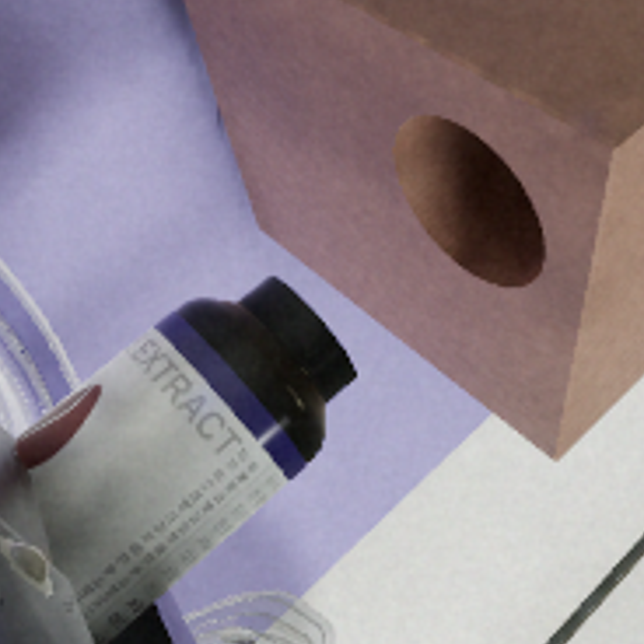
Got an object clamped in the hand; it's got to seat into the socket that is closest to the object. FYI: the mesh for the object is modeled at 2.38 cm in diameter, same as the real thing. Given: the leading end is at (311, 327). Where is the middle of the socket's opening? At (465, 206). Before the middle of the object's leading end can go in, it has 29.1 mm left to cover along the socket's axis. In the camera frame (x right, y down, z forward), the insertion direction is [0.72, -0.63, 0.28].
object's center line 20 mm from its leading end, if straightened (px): (180, 436)
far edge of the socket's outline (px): (429, 235)

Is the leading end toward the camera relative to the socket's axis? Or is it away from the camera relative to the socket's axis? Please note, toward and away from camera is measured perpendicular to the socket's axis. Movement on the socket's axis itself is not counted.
toward

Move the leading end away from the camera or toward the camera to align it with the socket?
away
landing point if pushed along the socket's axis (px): (478, 189)
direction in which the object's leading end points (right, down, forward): [0.74, -0.65, 0.17]

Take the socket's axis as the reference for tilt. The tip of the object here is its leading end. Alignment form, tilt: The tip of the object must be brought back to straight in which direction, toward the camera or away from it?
The tip must be brought back 6.0° away from the camera.
